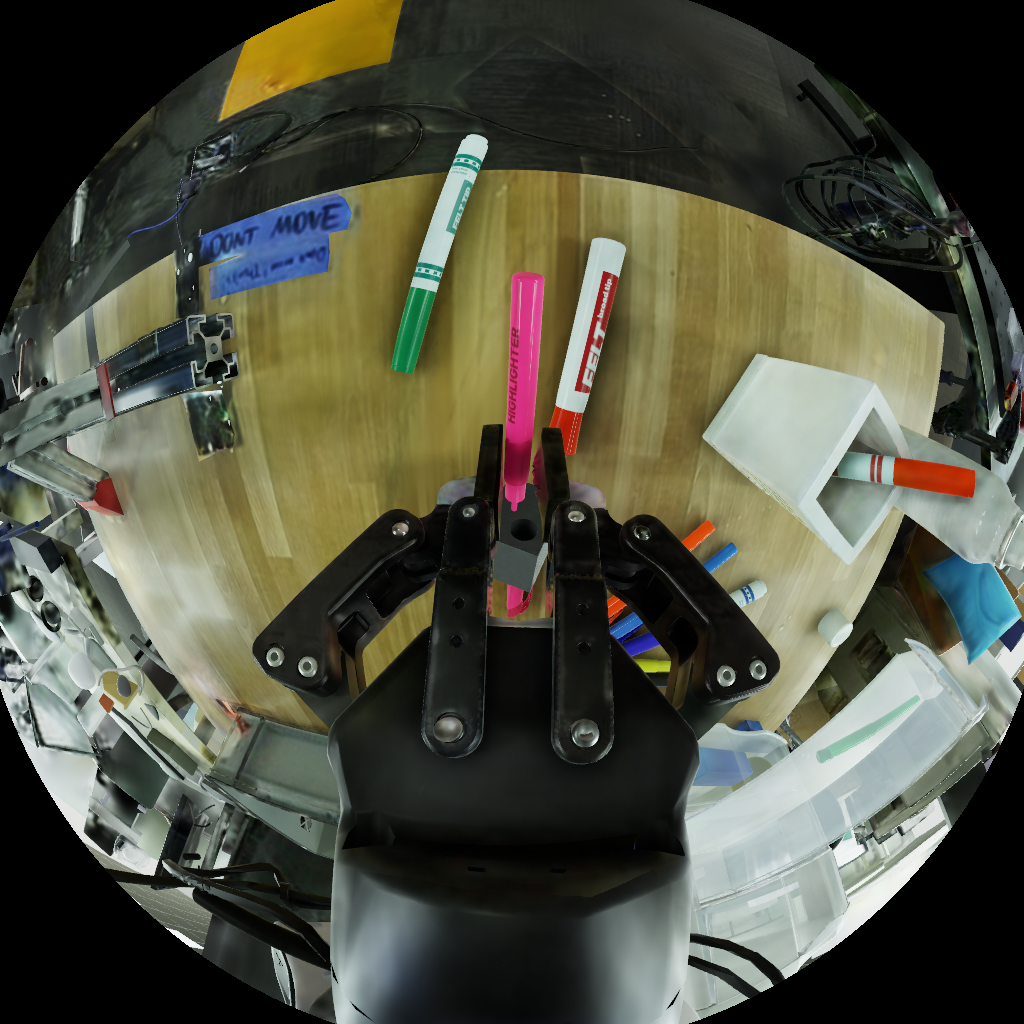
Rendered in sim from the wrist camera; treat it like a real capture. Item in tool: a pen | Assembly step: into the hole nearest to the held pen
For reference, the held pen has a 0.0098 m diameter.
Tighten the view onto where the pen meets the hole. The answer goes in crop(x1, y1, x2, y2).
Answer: crop(450, 440, 570, 560)
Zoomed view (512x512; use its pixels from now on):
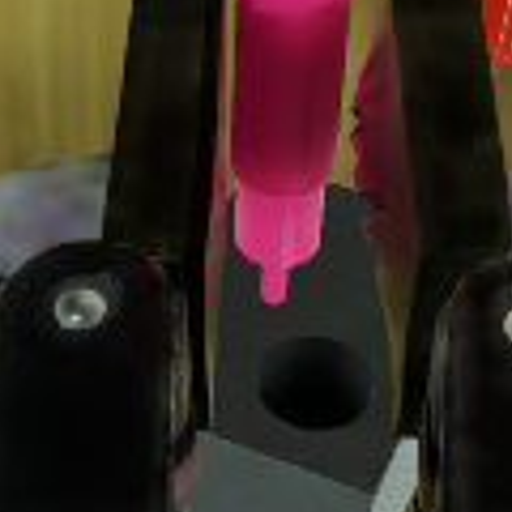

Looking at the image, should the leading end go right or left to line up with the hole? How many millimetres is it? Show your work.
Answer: Leading end at (273, 300), hole at (315, 382)
Gap along the axis ≈ 10.5 mm
Pushed straight in, it lands at (267, 364)
Its miss has a component of 49.9 px left
Scale that way ≈ 9.45 px/mm
Offset = 49.9 / 9.45 = 5.3 mm
Final answer: Right, 5.3 mm

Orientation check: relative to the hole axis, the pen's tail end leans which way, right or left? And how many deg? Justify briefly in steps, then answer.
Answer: Leading end at (273, 300)
30 mm back along its center line: (287, 78)
If it were straight, that would be at (296, 77)
The difference has a component of 8.7 px left
At about 11.44 px/mm, that's 8.7 / 11.44 = 0.8 mm
Its tail end leans asin(0.8 / 30) = 2° that way, so its leading end points right
Final answer: Left, 2°

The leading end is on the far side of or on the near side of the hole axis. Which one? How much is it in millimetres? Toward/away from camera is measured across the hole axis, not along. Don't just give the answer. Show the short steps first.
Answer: Leading end at (273, 300), hole at (315, 382)
Gap along the axis ≈ 10.5 mm
Pushed straight in, it lands at (267, 364)
Its miss has a component of 12.0 px to the far side
Scale that way ≈ 7.43 px/mm
Offset = 12.0 / 7.43 = 1.6 mm
Final answer: Far side, 1.6 mm

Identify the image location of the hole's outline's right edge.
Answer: (374, 389)

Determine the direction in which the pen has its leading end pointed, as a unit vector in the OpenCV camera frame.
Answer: [-0.04, 0.64, 0.77]

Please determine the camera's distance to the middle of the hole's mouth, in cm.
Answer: 16.8 cm

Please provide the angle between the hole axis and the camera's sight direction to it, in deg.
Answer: 38°
